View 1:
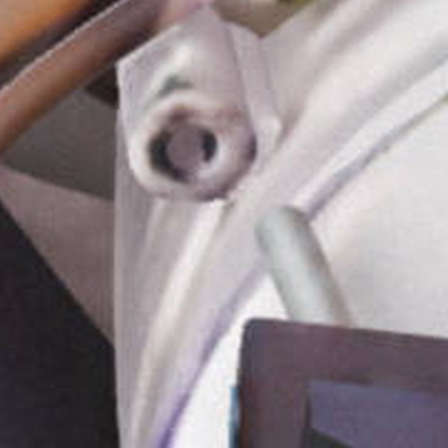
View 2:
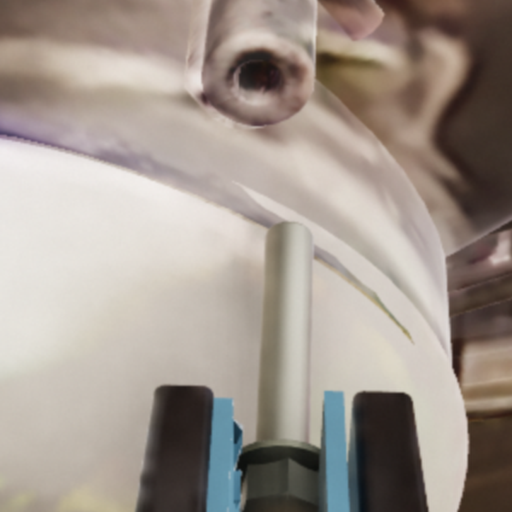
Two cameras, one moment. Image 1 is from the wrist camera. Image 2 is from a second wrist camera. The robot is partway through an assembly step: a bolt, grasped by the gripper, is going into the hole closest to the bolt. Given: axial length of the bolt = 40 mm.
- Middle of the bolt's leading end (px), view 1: (280, 225)
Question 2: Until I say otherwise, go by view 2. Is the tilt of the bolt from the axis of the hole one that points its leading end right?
No
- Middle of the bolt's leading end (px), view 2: (289, 234)
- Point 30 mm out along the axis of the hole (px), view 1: (219, 312)
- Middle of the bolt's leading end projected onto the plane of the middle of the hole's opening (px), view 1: (255, 115)
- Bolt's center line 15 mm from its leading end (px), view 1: (317, 310)
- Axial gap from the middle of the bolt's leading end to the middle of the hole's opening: 22 mm
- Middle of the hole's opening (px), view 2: (257, 82)
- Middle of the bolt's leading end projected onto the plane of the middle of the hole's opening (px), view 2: (297, 125)
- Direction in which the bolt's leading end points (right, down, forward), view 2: [0.02, -0.77, 0.63]
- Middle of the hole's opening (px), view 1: (193, 153)
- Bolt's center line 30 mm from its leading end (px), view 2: (282, 438)
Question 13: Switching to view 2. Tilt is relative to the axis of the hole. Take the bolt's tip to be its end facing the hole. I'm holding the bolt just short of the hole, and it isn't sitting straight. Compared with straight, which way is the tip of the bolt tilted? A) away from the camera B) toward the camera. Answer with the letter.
B
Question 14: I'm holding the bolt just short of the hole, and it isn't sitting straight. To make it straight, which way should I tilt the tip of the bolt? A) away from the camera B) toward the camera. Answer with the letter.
A
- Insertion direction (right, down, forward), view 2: [0.05, -0.69, 0.72]
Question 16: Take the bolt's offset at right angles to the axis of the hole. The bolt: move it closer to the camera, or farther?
Closer
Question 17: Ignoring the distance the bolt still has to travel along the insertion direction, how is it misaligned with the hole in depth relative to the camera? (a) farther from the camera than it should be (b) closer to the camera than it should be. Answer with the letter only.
a
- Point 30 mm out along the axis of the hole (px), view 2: (241, 235)
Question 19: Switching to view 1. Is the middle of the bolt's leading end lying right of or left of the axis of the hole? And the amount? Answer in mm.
Right, 8 mm
